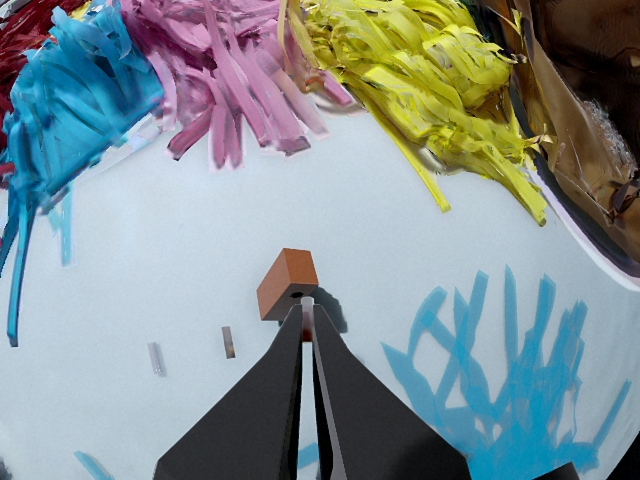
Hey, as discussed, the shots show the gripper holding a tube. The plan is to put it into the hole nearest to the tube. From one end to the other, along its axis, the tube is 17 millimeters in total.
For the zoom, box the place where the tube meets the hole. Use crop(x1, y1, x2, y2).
crop(260, 260, 360, 360)
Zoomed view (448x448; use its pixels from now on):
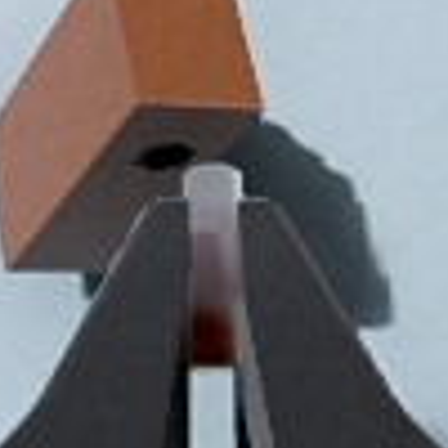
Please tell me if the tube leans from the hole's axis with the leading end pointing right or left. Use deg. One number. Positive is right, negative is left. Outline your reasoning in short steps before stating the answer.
Leading end at [212, 175]
10 mm back along its center line: [212, 285]
If it were straight, that would be at [238, 283]
The difference has a component of 26.1 px left
At about 12.36 px/mm, that's 26.1 / 12.36 = 2.1 mm
Its tail end leans asin(2.1 / 10) = 12° that way, so its leading end points right
Final answer: +12
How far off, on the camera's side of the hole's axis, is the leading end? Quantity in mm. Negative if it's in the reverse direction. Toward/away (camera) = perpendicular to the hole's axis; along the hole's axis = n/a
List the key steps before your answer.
Leading end at [212, 175], hole at [164, 157]
Gap along the axis ≈ 4.9 mm
Pushed straight in, it lands at [200, 124]
Its miss has a component of 23.8 px towards the camera
Scale that way ≈ 5.11 px/mm
Offset = 23.8 / 5.11 = 4.7 mm
Final answer: +4.7
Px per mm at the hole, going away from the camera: 4.9
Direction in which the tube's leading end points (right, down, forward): [-0.02, -0.81, 0.59]
